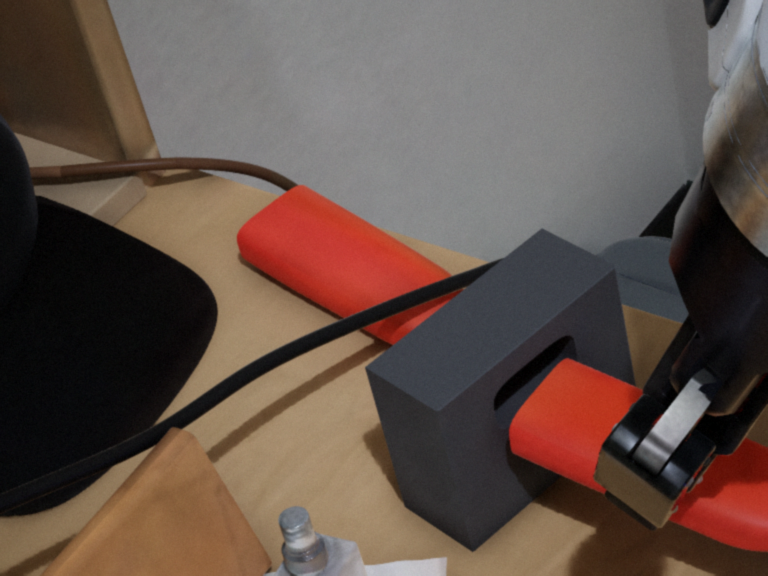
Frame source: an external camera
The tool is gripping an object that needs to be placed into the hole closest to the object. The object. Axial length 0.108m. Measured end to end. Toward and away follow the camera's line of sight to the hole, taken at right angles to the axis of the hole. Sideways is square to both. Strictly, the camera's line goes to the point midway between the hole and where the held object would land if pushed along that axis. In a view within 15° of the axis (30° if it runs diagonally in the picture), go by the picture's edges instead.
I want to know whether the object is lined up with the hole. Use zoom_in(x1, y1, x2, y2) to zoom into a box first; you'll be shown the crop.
zoom_in(378, 186, 768, 576)
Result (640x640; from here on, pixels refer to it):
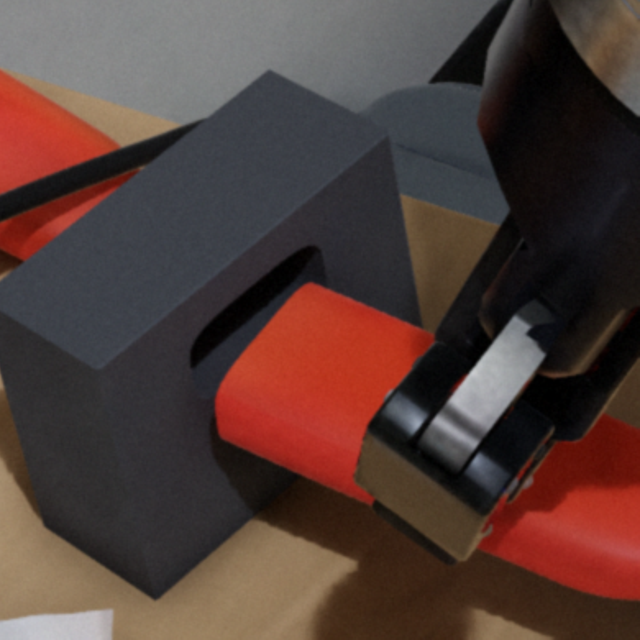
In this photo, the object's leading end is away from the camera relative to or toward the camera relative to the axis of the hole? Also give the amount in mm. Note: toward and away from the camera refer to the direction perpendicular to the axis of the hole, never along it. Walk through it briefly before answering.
Leading end at x=266, y=359, hole at x=259, y=321
Gap along the axis ≈ 4.7 mm
Pushed straight in, it lands at x=250, y=350
Its miss has a component of 7.0 px away from the camera
Scale that way ≈ 2.63 px/mm
Offset = 7.0 / 2.63 = 2.7 mm
Answer: Away, 2.7 mm
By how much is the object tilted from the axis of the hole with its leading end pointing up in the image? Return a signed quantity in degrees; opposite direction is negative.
-6
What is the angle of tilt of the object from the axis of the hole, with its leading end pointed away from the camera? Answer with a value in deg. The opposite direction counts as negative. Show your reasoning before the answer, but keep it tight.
Leading end at x=266, y=359
50 mm back along its center line: x=460, y=444
If it were straight, that would be at x=434, y=457
The difference has a component of 19.7 px away from the camera
At about 2.51 px/mm, that's 19.7 / 2.51 = 7.8 mm
Its back end leans asin(7.8 / 50) = 9° that way, so its leading end points toward the camera
Answer: -9
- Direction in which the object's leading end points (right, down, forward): [-0.79, -0.33, 0.51]
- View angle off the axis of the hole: 55°
